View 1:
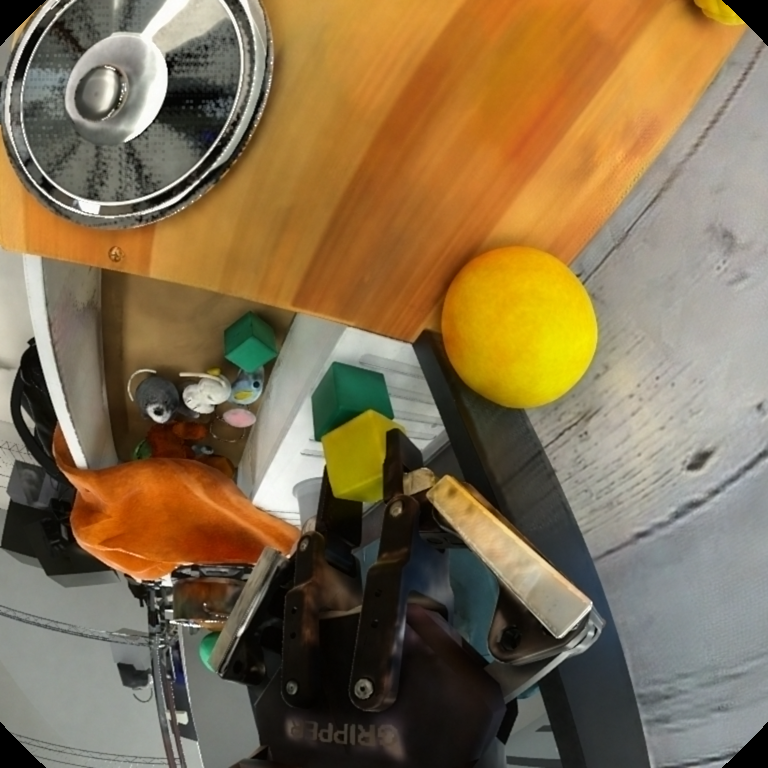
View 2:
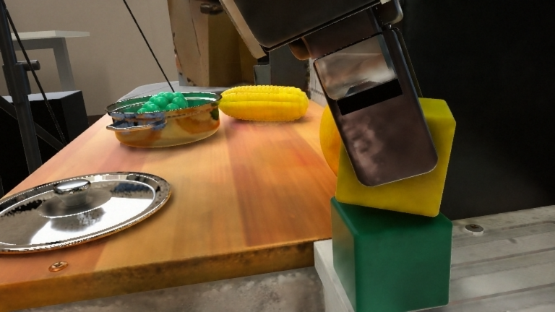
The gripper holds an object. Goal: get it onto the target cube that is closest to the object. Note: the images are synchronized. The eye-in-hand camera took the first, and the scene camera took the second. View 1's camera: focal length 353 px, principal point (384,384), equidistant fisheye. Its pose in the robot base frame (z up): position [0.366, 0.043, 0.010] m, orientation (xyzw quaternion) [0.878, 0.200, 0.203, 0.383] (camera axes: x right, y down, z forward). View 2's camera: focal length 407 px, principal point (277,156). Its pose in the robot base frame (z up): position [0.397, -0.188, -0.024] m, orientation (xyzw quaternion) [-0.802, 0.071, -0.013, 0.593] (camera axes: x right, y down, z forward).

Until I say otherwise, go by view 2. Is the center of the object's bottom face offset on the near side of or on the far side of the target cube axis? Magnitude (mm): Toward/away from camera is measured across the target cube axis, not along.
Far side, 5.0 mm
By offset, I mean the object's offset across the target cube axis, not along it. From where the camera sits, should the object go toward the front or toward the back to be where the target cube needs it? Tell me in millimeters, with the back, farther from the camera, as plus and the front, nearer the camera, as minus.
-5.0 mm
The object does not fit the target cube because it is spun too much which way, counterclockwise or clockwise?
clockwise
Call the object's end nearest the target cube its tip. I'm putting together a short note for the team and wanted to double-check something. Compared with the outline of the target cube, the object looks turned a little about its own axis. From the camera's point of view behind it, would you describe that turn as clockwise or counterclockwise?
Clockwise
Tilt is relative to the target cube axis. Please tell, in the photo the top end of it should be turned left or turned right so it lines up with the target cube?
left
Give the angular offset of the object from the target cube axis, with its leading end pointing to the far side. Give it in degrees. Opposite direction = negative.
1
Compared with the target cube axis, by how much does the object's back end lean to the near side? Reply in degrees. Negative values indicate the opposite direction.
1
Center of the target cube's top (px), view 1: (354,431)
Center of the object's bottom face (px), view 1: (363,431)
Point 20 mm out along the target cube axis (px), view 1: (361,468)
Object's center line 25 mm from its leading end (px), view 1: (376,481)
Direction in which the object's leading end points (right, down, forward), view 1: [-0.25, -0.80, 0.54]
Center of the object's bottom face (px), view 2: (386,191)
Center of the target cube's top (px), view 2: (386,206)
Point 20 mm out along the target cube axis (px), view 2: (387,145)
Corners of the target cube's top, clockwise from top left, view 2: (329,193), (410,184), (455,221), (356,233)
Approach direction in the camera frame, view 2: [0.06, 0.95, 0.30]
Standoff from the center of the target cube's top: 2.9 mm
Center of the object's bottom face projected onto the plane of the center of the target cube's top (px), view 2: (386,199)
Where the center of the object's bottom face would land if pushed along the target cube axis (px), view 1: (362,426)
